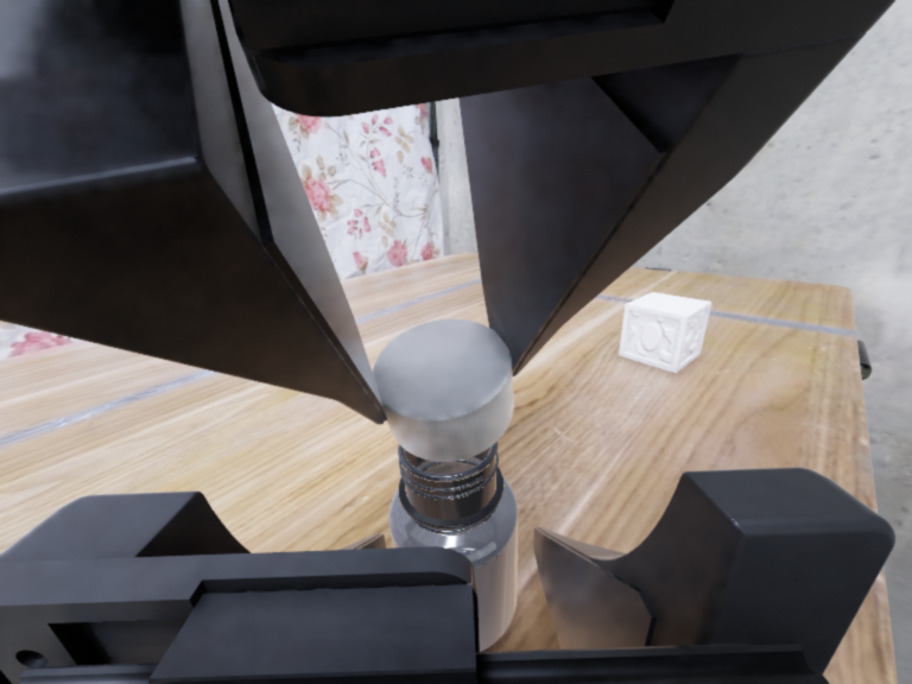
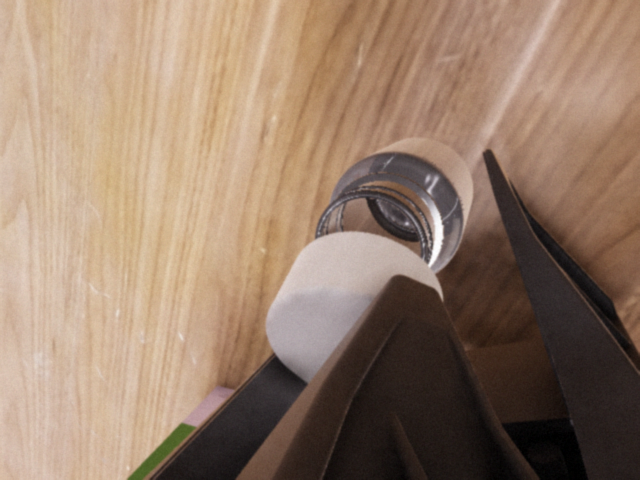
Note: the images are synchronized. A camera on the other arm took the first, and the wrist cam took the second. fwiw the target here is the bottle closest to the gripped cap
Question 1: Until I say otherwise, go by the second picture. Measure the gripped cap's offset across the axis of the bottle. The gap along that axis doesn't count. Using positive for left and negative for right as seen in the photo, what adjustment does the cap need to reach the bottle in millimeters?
+4.5 mm
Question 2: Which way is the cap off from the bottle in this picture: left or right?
right
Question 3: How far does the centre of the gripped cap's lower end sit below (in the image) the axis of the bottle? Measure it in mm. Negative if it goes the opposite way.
4.5
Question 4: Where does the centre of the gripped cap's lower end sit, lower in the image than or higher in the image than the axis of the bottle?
Lower
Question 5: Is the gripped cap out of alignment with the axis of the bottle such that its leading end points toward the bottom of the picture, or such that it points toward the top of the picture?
Up
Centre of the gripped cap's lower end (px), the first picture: (450, 405)
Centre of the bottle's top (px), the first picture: (447, 440)
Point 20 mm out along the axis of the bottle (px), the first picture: (443, 388)
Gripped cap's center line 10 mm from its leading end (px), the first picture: (445, 382)
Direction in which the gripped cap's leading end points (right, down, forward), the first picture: [0.13, 0.74, 0.65]
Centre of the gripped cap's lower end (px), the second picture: (364, 292)
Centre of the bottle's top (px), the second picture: (367, 249)
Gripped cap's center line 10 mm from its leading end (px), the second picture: (354, 322)
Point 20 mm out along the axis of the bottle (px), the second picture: (344, 276)
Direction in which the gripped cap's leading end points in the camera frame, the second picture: [0.30, -0.60, 0.74]
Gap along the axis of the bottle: 17.8 mm
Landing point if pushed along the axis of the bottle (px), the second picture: (382, 266)
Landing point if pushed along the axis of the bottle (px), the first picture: (454, 452)
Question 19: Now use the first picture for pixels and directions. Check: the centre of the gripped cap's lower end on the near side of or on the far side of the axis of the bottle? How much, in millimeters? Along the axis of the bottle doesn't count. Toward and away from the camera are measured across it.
6.1 mm to the near side
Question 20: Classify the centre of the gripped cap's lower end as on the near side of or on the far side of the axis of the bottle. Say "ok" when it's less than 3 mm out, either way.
Near side
